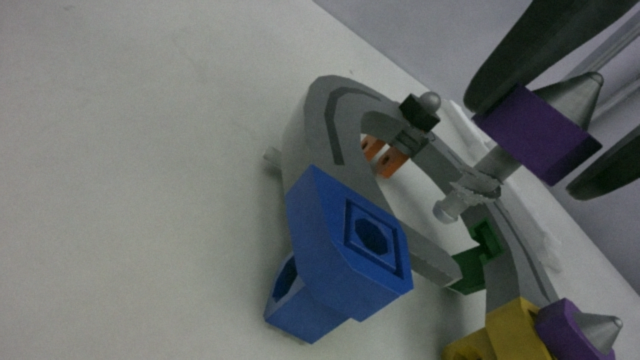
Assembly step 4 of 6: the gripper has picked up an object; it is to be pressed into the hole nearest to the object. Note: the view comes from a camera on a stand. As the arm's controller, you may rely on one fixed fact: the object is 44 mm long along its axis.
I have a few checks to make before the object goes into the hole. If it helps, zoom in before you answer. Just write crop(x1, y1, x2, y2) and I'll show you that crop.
crop(310, 80, 560, 330)
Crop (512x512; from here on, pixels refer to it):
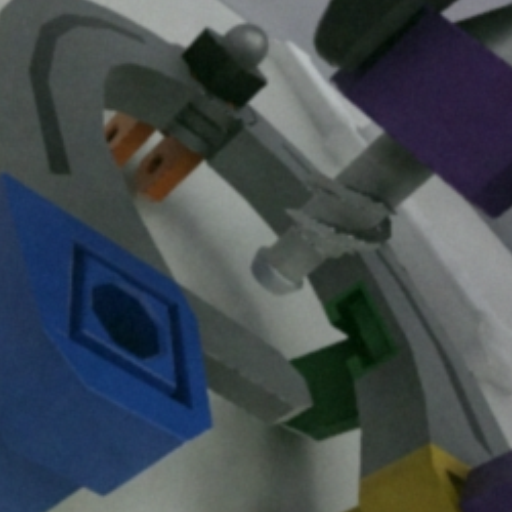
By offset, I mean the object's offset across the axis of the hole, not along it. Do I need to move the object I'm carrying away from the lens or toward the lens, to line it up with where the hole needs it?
I need to move it toward the lens.
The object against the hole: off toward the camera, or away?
away
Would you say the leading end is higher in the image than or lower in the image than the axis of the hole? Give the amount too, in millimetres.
7.4 mm lower
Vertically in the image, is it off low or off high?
Low
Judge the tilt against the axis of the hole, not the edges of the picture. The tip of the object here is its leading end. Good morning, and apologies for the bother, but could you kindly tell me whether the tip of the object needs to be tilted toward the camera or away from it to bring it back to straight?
Away
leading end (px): [265, 281]
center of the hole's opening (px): [129, 316]
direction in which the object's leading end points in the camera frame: [-0.55, 0.70, 0.46]
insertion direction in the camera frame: [-0.57, 0.64, 0.51]
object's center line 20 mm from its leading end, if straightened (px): [400, 177]
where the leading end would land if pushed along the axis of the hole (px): [176, 349]
